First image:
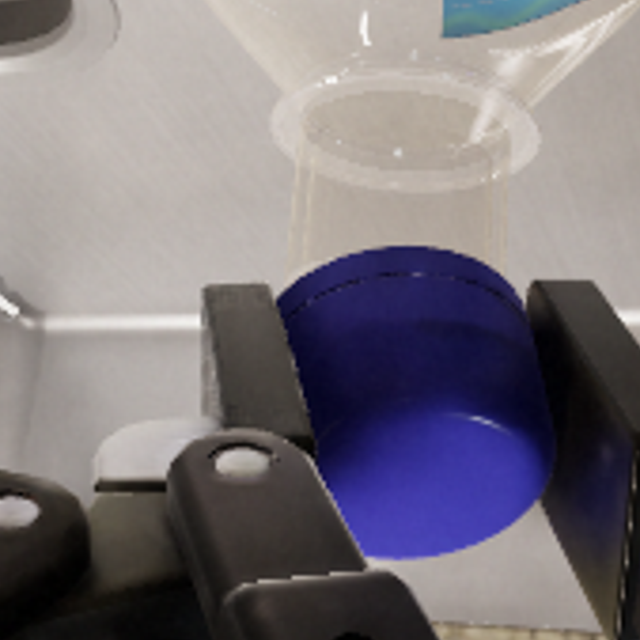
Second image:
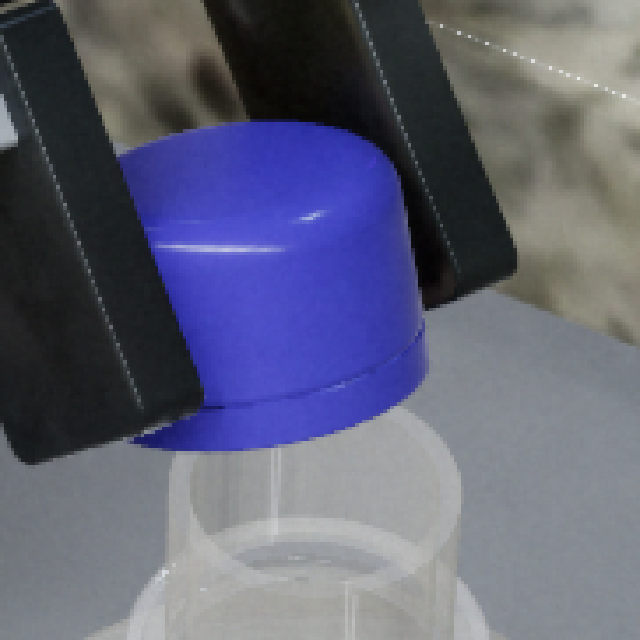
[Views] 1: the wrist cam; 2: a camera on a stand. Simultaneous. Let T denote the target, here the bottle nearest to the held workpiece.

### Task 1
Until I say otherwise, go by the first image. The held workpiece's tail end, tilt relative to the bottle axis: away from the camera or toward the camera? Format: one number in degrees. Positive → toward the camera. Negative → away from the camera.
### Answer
23
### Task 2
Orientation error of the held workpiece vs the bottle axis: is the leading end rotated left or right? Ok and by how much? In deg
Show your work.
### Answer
Leading end at (389, 341)
10 mm back along its center line: (402, 413)
If it were straight, that would be at (383, 430)
The difference has a component of 18.1 px right
At about 9.59 px/mm, that's 18.1 / 9.59 = 1.9 mm
Its tail end leans asin(1.9 / 10) = 11° that way, so its leading end points left
Answer: Left, 11 degrees
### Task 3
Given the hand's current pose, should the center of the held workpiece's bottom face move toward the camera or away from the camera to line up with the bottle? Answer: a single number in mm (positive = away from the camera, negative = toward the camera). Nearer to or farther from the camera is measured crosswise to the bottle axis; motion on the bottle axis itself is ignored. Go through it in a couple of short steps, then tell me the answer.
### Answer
The first image: leading end at (389, 341), bottle at (392, 296)
The second image: leading end at (257, 385), bottle at (315, 489)
Let g be the gap along the axis, d the offset away from the first image's camera, and s the offset to the right in the first image
s ≈ 0.0 mm
In the first image it looks 4.9 mm out along the axis: 0.94 g + 0.35 d = 4.9
In the second image it looks -5.3 mm across the axis (right is positive): 0.75 d + 0.67 s = -5.3
Solving: g = 7.8 mm, d = -7.1 mm
Answer: 7.1
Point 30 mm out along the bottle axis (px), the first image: (374, 558)
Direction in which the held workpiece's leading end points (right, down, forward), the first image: [-0.04, -0.67, 0.74]
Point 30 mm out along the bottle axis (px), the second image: (324, 244)
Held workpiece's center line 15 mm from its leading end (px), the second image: (234, 223)
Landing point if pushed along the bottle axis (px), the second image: (255, 447)
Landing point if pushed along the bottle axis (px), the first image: (394, 274)
